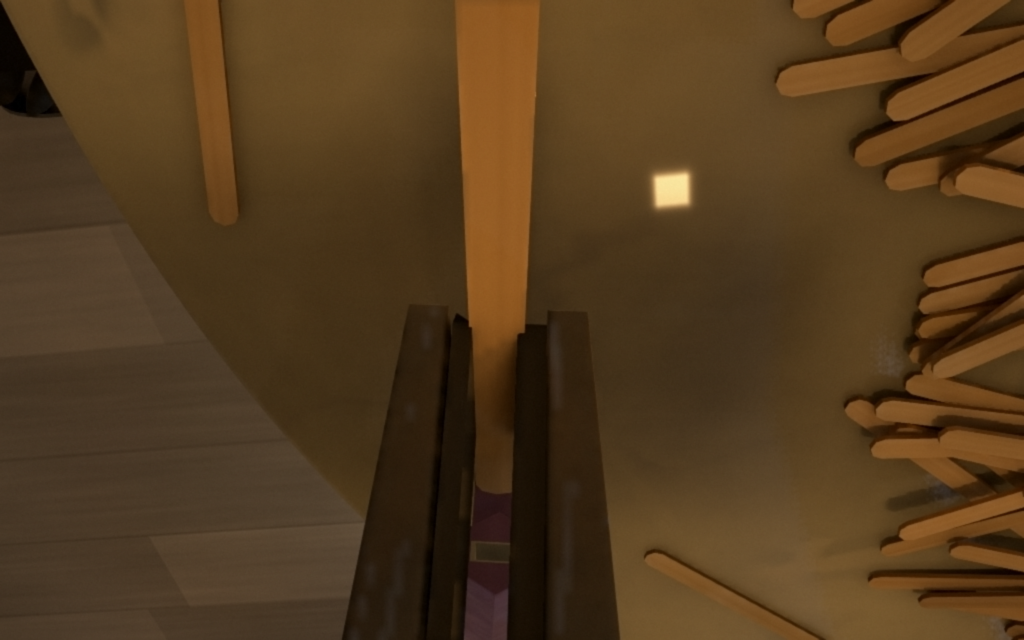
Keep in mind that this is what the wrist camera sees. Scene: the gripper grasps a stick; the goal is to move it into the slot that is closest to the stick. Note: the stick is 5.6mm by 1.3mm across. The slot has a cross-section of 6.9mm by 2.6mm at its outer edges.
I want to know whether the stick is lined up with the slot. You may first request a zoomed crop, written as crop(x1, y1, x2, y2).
crop(370, 350, 590, 570)
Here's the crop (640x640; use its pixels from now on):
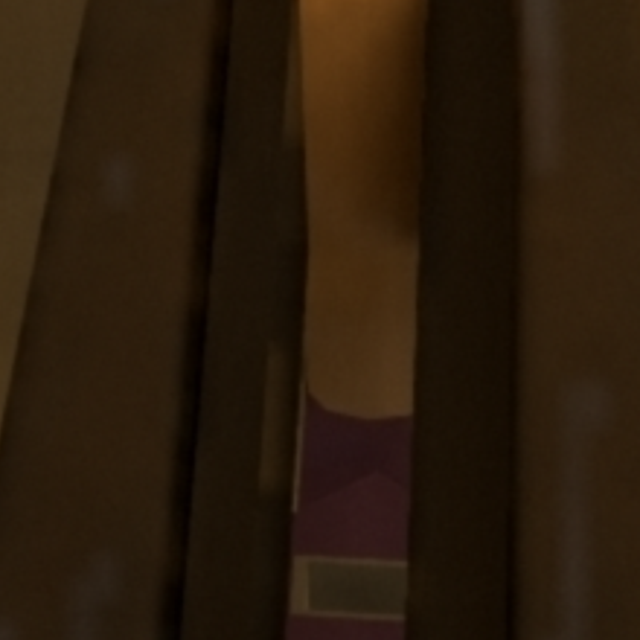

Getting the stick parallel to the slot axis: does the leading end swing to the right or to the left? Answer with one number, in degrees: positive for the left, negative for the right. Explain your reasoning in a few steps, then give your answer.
Leading end at (369, 406)
30 mm back along its center line: (369, 83)
If it were straight, that would be at (385, 133)
The difference has a component of 19.1 px to the left
At about 26.34 px/mm, that's 19.1 / 26.34 = 0.7 mm
Its tail end leans asin(0.7 / 30) = 1° that way, so its leading end points to the right
Answer: +1

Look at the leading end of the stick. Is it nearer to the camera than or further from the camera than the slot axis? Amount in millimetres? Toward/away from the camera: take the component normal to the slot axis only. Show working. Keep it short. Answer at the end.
Leading end at (369, 406), slot at (370, 589)
Gap along the axis ≈ 20.0 mm
Pushed straight in, it lands at (361, 533)
Its miss has a component of 54.4 px further from the camera
Scale that way ≈ 18.39 px/mm
Offset = 54.4 / 18.39 = 3.0 mm
Answer: further, 3.0 mm

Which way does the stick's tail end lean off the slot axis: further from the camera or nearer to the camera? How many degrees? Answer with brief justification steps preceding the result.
If it were straight, the stick would be seen about 20° from end-on
It's seen about 24° from end-on
Its tail end leans 24 - 20 = 4° further from the camera, so its leading end points nearer to the camera
Answer: further, 4°

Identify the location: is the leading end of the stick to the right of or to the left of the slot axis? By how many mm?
left, 0.7 mm
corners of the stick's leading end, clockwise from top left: (322, 391), (417, 396), (416, 422), (320, 416)
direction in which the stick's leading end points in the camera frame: [-0.01, 0.56, 0.83]
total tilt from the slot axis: 4°
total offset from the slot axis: 3.0 mm
